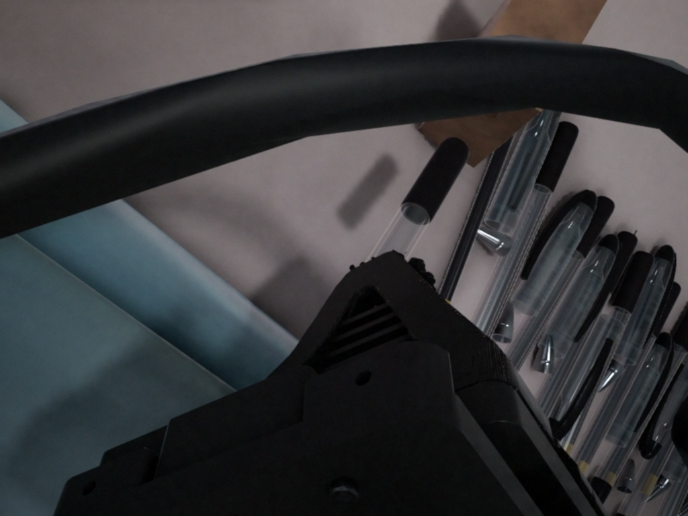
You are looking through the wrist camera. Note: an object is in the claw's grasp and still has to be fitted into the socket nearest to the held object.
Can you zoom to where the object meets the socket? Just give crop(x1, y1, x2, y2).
crop(370, 60, 560, 250)
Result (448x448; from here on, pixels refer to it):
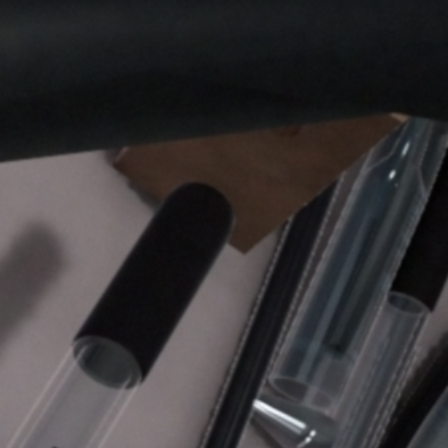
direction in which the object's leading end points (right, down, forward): [0.47, -0.72, 0.51]
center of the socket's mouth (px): [265, 110]
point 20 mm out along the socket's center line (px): [190, 234]
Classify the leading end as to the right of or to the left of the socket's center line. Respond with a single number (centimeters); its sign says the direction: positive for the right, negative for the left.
-0.03
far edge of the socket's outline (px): [255, 127]
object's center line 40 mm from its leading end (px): [64, 431]
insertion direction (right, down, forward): [0.52, -0.82, 0.24]
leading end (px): [204, 205]
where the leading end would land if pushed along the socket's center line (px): [264, 108]
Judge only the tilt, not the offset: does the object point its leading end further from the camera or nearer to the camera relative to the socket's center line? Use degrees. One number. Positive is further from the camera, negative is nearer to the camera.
16
